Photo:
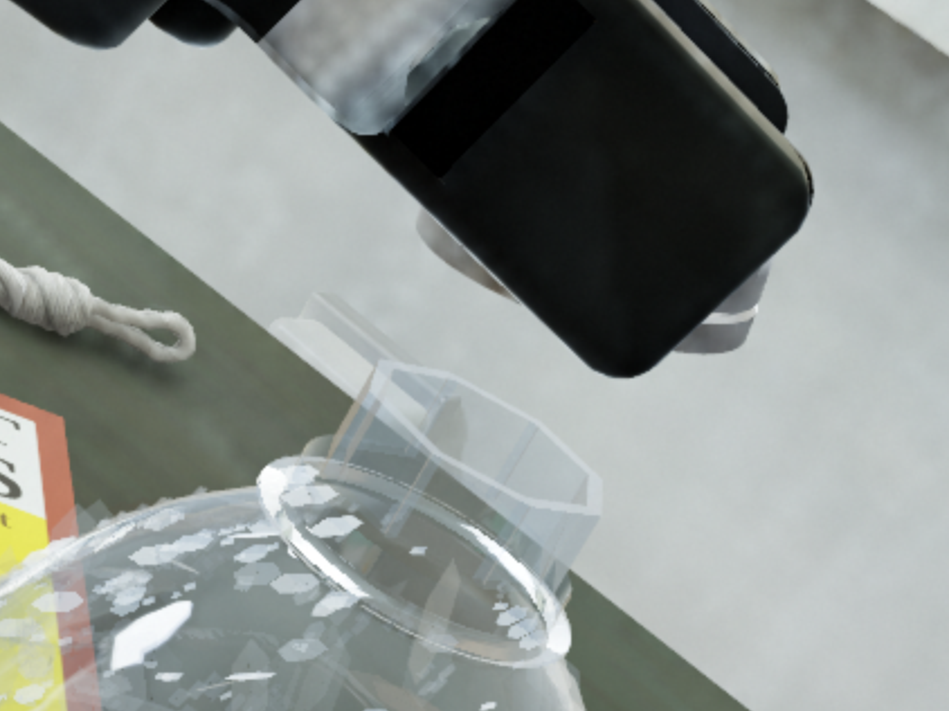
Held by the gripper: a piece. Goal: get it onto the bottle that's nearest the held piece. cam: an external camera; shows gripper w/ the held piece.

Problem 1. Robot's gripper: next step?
Tilt the piece's top 11° to the right, pivoting on its lower end. Then guide it straight on.
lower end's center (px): (581, 280)
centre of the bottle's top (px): (489, 436)
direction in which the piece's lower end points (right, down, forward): [-0.35, 0.89, 0.30]

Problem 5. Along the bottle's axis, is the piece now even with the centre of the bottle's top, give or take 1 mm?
no
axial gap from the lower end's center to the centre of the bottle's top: 16 mm
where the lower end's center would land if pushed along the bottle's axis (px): (488, 437)
